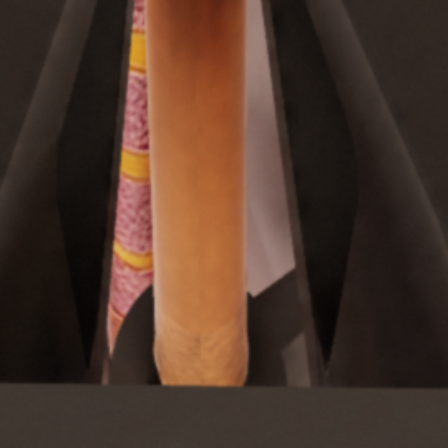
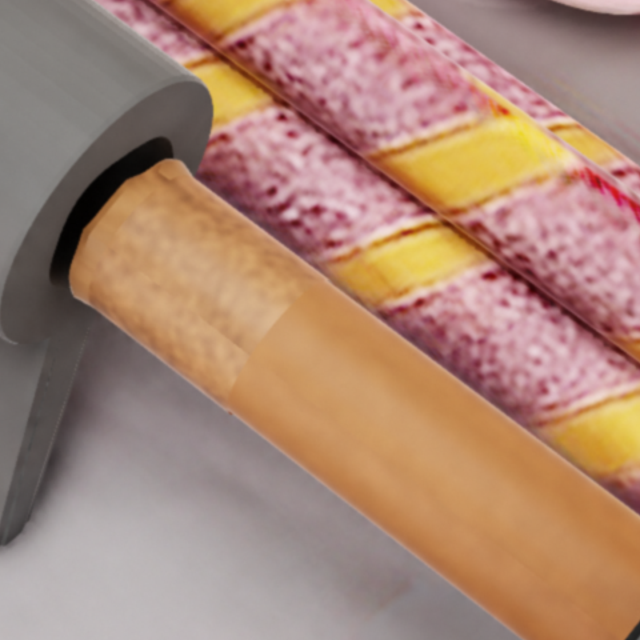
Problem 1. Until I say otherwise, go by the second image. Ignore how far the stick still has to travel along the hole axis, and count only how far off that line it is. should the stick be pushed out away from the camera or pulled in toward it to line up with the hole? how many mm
pulled in toward the camera, 2 mm
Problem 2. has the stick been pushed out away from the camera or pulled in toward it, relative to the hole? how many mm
pushed out away from the camera, 2 mm
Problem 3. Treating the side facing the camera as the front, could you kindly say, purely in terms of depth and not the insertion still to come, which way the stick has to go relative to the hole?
Toward the front
